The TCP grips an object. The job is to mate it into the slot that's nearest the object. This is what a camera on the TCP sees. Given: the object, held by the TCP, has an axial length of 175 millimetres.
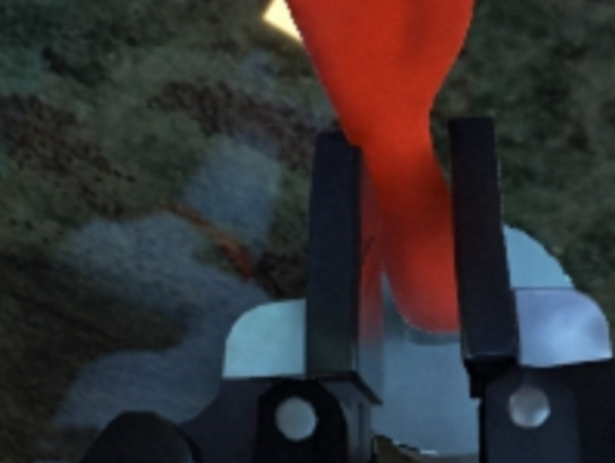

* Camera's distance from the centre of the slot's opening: 19.2 cm
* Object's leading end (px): (450, 329)
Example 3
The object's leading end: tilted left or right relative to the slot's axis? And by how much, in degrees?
Left, 1 degree
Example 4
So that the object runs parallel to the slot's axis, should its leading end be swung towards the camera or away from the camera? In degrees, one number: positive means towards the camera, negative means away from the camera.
-2
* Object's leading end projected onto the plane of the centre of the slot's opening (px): (452, 333)
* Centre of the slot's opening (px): (451, 329)
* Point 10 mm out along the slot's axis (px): (447, 318)
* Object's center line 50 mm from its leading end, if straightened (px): (420, 253)
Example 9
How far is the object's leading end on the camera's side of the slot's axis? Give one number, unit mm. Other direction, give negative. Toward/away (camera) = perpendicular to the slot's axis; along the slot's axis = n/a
1.0
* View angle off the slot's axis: 17 degrees
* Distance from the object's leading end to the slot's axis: 1.0 mm
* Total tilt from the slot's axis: 3 degrees
